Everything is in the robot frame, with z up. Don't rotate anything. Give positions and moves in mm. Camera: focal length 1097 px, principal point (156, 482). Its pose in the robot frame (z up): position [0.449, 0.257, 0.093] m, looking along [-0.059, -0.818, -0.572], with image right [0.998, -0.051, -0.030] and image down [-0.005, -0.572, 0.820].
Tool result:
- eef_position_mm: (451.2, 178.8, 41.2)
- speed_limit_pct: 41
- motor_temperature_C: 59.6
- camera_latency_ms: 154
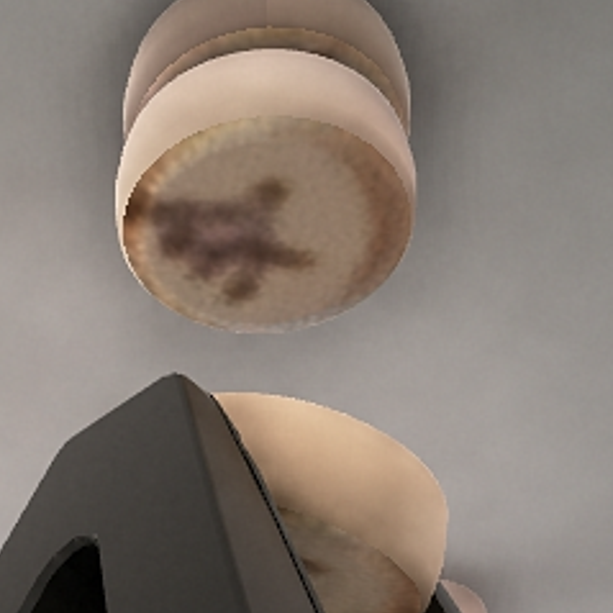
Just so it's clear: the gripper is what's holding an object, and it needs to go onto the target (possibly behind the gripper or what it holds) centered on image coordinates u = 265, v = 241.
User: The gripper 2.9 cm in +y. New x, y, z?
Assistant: (451.2, 207.8, 41.2)
